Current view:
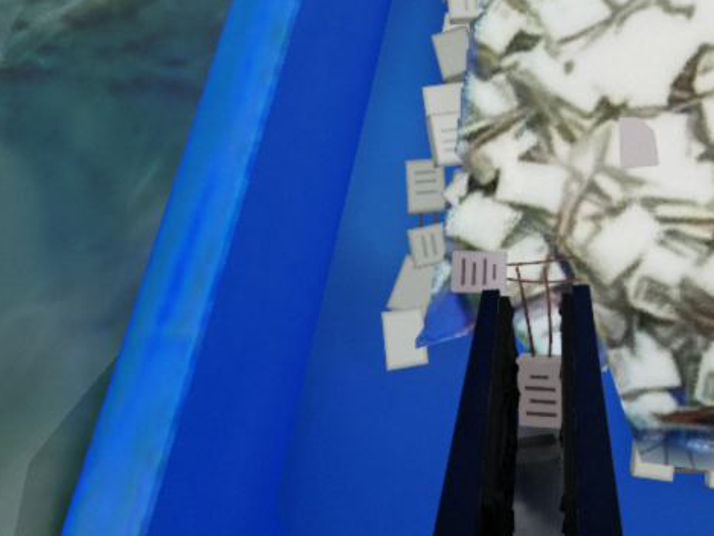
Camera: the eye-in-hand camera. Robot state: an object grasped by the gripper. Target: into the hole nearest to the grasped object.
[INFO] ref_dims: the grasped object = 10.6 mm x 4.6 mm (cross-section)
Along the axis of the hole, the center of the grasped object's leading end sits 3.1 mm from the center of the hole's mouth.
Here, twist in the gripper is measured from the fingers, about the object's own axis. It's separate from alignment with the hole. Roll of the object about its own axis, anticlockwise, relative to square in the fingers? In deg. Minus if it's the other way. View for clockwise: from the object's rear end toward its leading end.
-13
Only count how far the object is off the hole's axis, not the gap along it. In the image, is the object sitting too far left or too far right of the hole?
Right
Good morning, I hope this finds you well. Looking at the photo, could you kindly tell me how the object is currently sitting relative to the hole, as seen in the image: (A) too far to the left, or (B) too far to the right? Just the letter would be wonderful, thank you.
B
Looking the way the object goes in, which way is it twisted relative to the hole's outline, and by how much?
Clockwise, 23°
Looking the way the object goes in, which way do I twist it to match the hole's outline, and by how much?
Counterclockwise, 23°
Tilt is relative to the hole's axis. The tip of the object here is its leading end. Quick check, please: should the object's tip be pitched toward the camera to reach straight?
Yes
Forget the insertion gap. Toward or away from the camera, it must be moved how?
Toward the camera
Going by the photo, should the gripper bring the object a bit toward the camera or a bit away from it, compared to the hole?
A bit toward the camera, 1.6 mm.
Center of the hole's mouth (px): (526,442)
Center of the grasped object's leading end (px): (545,423)
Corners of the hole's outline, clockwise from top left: (495,440), (553,433), (558,444), (497,451)
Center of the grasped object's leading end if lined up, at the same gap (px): (525,427)
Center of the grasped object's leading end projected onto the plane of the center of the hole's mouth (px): (546,437)
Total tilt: 10°
